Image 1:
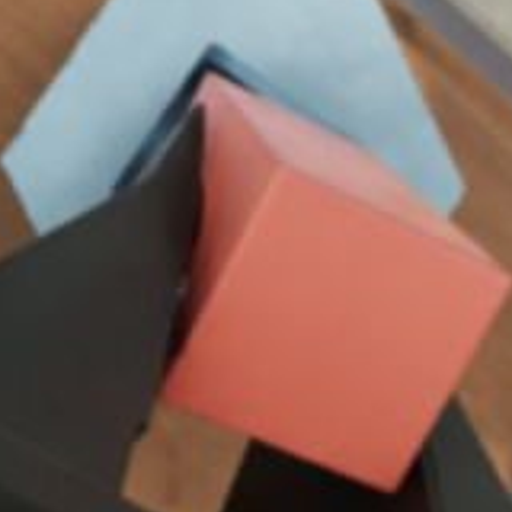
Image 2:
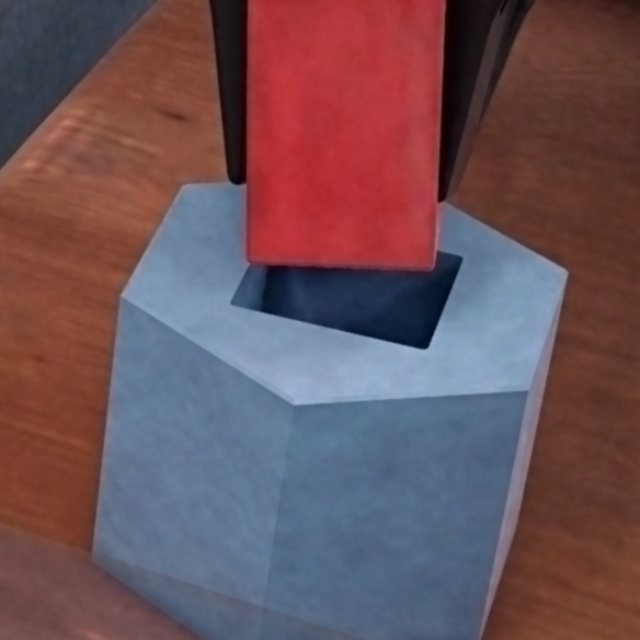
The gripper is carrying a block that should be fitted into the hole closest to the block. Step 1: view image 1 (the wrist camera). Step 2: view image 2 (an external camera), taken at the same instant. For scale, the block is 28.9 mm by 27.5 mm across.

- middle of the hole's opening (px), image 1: (240,176)
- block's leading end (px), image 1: (250,191)
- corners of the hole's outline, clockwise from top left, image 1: (211,40), (373,153), (269,308), (103,200)
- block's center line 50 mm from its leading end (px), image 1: (319,304)
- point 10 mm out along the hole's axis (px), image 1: (247,179)
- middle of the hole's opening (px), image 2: (348,280)
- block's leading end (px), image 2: (345,236)
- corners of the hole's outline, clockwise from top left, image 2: (274,214), (464,256), (427,350), (228,304)
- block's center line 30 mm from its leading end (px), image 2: (349,54)
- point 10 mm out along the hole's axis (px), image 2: (357,226)
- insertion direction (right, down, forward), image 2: [-0.09, 0.82, 0.56]
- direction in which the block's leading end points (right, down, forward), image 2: [0.02, 0.91, 0.42]
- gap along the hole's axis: 6.9 mm
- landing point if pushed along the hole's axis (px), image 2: (340,274)
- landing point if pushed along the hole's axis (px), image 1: (245,188)

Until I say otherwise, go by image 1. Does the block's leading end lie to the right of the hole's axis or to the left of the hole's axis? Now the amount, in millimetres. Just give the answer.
right, 0.7 mm

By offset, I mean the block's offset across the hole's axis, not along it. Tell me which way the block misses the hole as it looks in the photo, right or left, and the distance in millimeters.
Right, 0.7 millimeters

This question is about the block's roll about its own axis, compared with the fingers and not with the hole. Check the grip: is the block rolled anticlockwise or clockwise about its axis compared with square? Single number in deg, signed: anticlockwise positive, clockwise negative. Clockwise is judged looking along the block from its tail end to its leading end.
7.6

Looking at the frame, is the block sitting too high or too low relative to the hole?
Too low

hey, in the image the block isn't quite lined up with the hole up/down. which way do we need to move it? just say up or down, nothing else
up

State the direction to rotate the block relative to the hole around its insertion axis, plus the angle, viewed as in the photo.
clockwise, 7.9°

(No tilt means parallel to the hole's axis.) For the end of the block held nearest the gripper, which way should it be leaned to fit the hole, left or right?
left

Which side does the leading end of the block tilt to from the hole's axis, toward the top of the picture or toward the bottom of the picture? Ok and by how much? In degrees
up, 10.9°

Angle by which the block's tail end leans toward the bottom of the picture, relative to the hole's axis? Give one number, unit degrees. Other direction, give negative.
10.9
